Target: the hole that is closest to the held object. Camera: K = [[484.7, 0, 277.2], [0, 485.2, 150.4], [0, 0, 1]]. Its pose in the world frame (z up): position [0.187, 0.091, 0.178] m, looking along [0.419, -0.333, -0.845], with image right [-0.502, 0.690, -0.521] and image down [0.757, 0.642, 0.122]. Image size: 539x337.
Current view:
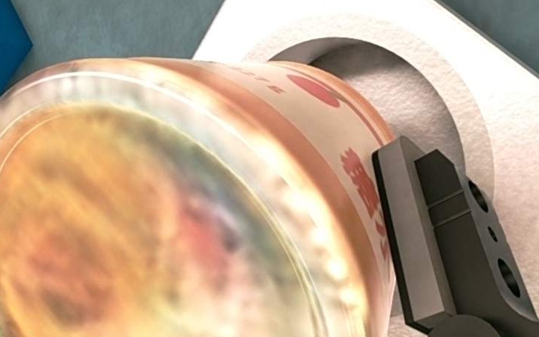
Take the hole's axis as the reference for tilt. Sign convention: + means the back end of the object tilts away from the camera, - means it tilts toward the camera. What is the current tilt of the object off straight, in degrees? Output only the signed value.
-3

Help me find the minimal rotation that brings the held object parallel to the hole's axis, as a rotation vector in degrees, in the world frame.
[10, -2, 0]

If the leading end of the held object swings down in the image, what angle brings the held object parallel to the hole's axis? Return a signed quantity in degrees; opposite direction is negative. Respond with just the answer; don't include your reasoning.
+10

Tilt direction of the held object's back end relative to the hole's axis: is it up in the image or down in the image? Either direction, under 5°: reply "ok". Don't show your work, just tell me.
Down

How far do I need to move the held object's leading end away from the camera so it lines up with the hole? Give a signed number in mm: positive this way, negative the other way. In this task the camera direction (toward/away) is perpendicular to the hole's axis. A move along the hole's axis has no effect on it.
-5.7

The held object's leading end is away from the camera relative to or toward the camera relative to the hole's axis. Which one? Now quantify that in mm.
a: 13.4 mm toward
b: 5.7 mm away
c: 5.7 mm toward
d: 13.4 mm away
b

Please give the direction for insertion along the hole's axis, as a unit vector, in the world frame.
[0.00, 0.00, -1.00]

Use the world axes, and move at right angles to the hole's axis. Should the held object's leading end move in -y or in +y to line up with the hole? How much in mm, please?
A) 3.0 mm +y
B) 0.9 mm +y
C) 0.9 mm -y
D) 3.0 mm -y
A
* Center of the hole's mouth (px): (327, 171)
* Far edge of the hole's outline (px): (231, 205)
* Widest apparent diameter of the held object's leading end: 251 px
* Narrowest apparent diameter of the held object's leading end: 215 px
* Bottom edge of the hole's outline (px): (374, 297)
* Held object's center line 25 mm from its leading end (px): (243, 219)
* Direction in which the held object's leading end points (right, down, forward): [0.42, -0.26, 0.87]
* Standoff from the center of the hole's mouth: 18.9 mm
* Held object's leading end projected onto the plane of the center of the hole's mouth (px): (313, 176)
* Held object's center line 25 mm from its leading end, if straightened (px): (233, 205)
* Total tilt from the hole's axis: 10°
